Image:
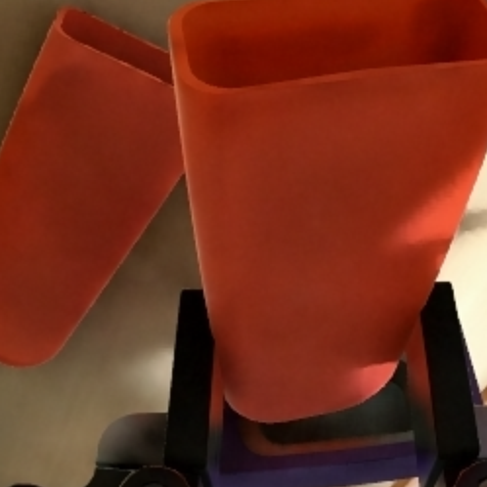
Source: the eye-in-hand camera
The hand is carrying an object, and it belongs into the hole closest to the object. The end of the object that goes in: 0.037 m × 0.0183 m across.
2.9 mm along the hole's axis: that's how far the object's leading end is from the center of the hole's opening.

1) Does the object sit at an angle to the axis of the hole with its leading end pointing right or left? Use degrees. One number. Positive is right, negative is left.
1

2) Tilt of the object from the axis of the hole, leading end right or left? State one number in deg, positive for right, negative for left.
1

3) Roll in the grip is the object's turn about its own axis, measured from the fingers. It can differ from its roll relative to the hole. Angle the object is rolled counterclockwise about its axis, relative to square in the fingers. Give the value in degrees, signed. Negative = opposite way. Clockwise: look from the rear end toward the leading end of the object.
13

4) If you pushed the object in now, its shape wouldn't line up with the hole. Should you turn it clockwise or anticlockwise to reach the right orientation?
Turn it clockwise.

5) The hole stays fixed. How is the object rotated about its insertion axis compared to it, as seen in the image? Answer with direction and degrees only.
counterclockwise 6 degrees

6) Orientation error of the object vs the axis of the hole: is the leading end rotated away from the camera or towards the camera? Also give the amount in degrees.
towards, 1 deg

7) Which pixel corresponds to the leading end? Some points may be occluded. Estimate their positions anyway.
[301, 390]

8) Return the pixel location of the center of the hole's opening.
[339, 400]

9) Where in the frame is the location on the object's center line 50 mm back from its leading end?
[317, 271]

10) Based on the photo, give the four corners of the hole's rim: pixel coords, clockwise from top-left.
[253, 369], [409, 355], [426, 429], [261, 447]

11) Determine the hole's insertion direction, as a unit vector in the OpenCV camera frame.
[-0.04, 0.75, 0.66]

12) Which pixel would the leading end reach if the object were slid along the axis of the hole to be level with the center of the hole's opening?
[300, 395]

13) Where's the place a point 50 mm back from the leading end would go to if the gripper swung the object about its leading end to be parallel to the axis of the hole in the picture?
[321, 274]

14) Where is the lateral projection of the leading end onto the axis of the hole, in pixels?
[340, 395]

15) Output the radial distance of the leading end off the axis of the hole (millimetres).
9.3 mm
